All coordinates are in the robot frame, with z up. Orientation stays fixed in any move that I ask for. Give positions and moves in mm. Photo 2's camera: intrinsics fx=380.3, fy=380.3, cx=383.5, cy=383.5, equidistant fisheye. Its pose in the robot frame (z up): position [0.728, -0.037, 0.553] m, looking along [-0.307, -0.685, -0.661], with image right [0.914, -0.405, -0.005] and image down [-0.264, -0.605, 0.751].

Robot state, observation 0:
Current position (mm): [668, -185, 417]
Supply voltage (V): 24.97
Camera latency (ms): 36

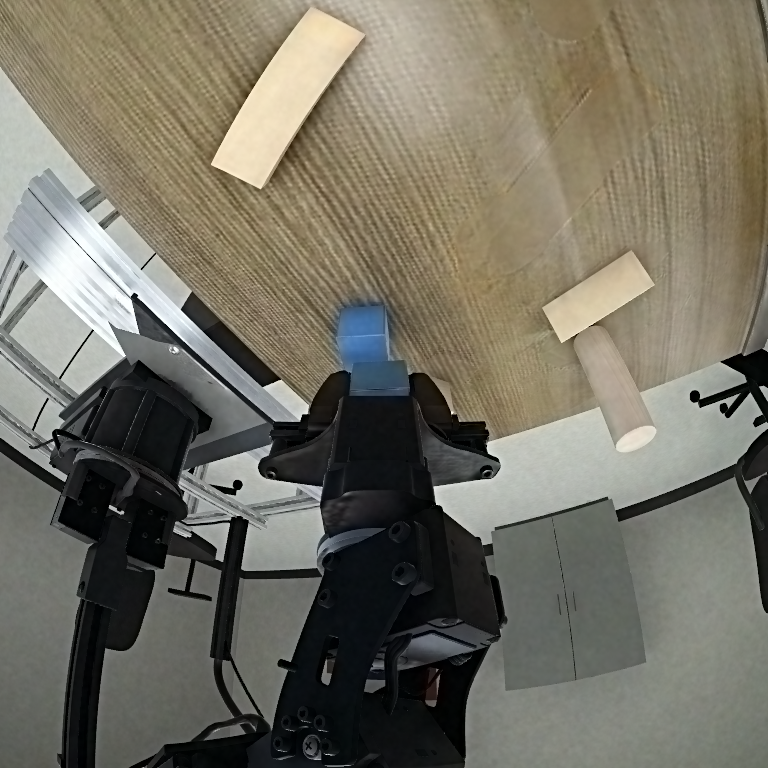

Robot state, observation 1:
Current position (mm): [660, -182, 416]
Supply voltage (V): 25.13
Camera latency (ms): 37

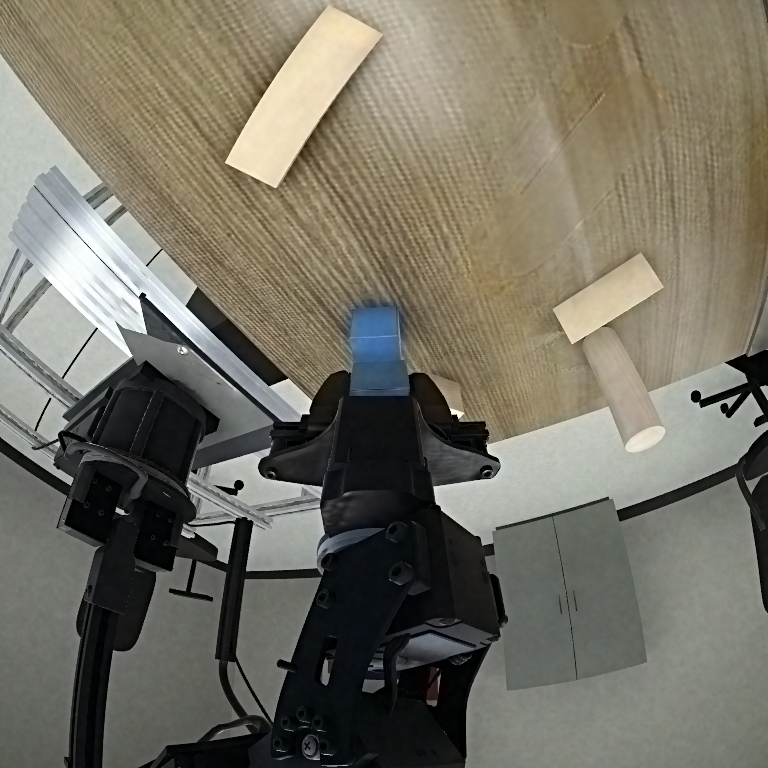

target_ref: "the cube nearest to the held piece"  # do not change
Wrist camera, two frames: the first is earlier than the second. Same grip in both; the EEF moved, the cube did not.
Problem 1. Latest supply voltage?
25.13 V

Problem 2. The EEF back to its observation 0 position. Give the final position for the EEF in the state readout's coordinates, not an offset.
[668, -185, 417]

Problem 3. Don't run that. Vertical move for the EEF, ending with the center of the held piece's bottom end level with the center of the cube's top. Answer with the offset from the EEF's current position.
[0, 0, -22]
